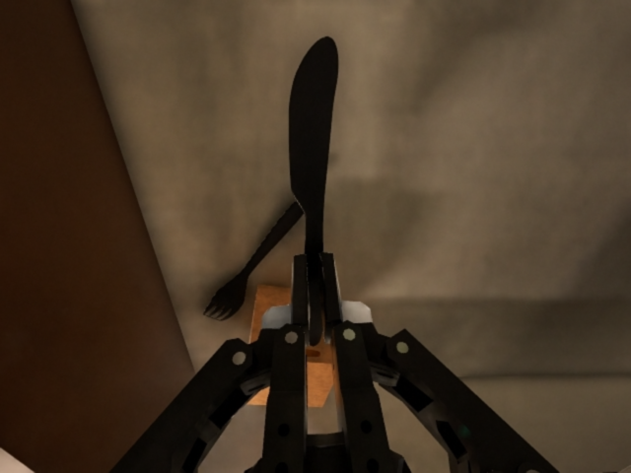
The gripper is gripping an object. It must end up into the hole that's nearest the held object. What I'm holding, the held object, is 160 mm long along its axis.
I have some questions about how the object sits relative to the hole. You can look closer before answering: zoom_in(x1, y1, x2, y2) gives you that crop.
zoom_in(270, 270, 370, 370)
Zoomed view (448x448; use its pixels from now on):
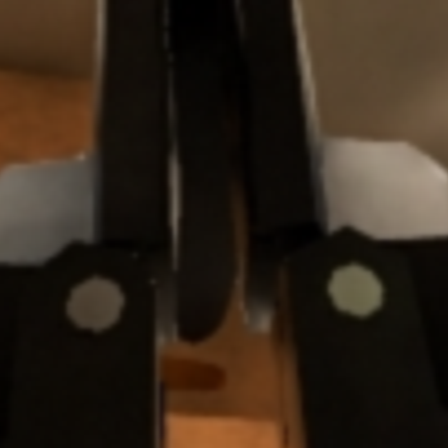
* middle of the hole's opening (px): x=173, y=373
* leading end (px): x=193, y=336
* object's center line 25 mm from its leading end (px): x=193, y=215
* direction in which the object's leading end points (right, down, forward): [0.00, 0.83, 0.56]
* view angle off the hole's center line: 36 deg
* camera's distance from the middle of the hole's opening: 19.8 cm
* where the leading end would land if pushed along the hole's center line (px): x=188, y=352
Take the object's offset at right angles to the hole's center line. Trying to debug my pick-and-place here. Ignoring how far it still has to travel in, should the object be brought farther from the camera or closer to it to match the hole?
Closer
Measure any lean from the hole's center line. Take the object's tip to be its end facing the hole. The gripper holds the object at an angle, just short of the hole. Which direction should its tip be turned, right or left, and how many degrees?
Left, 12 degrees
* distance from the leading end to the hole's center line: 4.2 mm
